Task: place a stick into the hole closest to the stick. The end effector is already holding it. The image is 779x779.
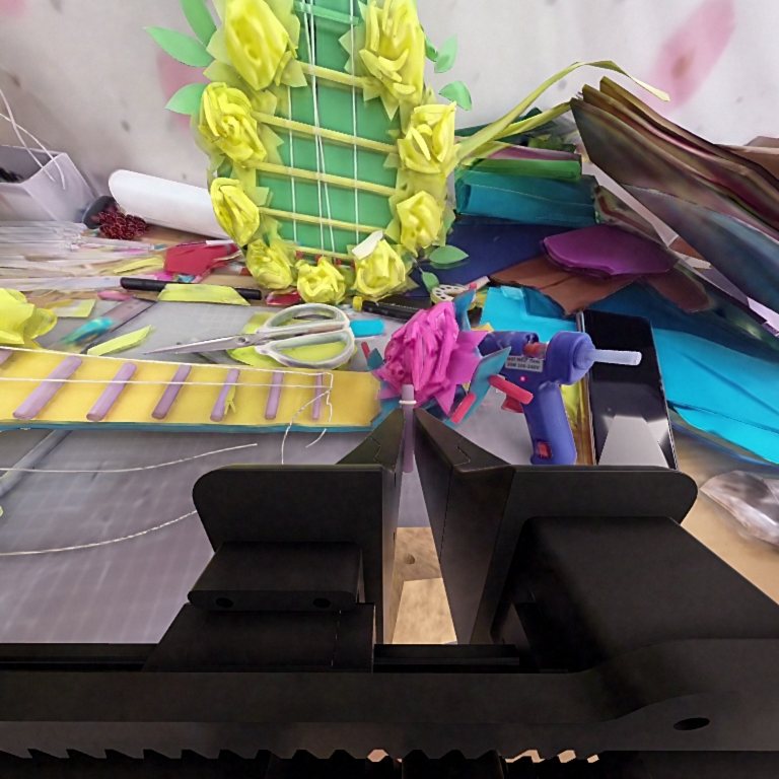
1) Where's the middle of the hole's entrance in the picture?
(407, 558)
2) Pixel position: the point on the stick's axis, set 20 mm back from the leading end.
(407, 428)
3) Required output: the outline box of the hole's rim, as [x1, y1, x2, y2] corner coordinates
[398, 552, 415, 564]
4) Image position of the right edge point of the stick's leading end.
(413, 471)
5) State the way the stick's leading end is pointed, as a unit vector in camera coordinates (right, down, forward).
[0.00, 1.00, 0.02]
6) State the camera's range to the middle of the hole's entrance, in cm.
12.6 cm
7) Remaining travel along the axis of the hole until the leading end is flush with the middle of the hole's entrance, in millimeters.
34.8 mm
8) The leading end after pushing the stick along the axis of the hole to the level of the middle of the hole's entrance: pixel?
(392, 546)
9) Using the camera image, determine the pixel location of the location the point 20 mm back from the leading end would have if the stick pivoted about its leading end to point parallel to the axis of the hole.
(415, 428)
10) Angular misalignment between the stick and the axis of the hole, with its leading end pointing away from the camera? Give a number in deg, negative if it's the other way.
+5.0
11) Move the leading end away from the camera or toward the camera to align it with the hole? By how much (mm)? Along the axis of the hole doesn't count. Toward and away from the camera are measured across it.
Toward, 4.8 mm
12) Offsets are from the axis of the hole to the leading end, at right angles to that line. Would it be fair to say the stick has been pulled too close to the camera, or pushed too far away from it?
pushed
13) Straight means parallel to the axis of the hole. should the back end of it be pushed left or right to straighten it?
right
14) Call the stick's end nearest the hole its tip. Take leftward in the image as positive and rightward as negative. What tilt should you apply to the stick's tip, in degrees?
10.3°
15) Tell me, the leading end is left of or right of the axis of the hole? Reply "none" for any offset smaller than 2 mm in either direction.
Left
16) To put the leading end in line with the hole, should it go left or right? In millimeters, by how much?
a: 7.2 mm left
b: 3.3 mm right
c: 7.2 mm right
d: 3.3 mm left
c
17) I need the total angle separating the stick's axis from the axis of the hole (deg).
11.4°
